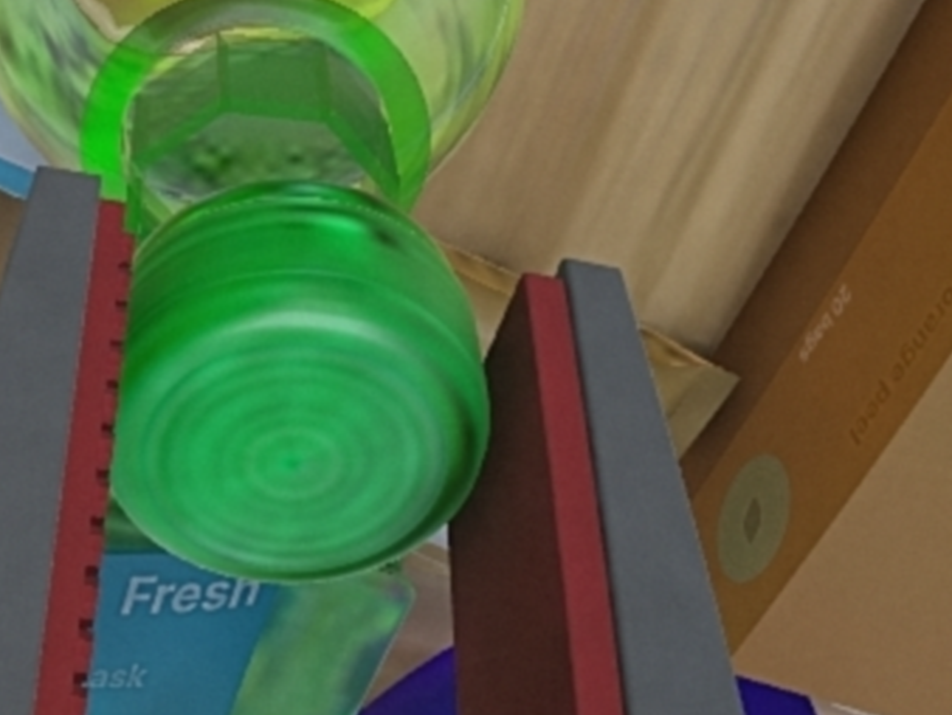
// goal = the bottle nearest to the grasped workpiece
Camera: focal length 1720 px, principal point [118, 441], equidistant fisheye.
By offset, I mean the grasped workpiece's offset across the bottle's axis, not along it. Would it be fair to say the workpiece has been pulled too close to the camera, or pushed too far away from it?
pushed
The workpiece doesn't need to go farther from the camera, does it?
No, it doesn't.
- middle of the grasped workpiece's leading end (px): [288, 320]
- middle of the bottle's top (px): [259, 223]
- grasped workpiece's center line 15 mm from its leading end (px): [292, 444]
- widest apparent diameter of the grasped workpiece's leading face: 345 px
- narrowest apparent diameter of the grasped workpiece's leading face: 273 px
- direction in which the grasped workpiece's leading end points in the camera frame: [0.05, -0.67, 0.74]
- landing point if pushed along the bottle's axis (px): [283, 259]
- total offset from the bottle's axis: 4 mm
